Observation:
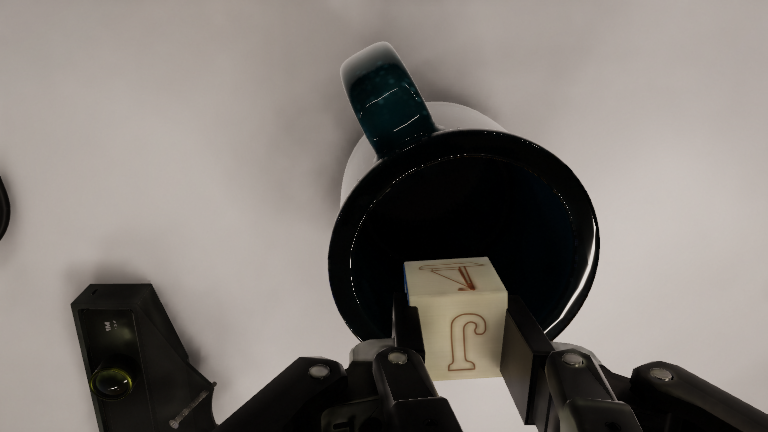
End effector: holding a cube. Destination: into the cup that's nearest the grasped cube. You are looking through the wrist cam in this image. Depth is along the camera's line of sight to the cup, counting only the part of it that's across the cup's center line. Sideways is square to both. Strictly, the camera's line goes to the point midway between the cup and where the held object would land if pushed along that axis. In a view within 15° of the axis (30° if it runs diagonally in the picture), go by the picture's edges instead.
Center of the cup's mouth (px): (465, 266)
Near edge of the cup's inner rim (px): (427, 165)
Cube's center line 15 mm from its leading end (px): (452, 316)
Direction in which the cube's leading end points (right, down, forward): [-0.01, -0.28, 0.96]
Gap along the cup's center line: 13 mm
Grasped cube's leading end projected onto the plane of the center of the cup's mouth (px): (441, 280)
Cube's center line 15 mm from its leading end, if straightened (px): (454, 319)
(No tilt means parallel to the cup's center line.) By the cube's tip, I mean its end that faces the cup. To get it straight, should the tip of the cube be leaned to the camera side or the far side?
Lean it 5° to the camera side.
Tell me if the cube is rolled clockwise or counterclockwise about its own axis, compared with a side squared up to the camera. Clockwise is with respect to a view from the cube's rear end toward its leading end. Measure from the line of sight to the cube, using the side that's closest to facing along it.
Clockwise
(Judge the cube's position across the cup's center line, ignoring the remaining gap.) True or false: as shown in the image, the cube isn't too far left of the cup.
False
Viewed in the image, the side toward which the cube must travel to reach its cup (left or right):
Right
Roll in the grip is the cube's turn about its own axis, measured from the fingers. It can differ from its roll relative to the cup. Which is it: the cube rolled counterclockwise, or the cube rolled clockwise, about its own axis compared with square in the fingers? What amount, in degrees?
5° counterclockwise
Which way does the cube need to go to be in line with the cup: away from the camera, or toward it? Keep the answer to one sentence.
It needs to go toward the camera.
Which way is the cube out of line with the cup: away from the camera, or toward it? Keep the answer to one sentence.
It is out of line away from the camera.
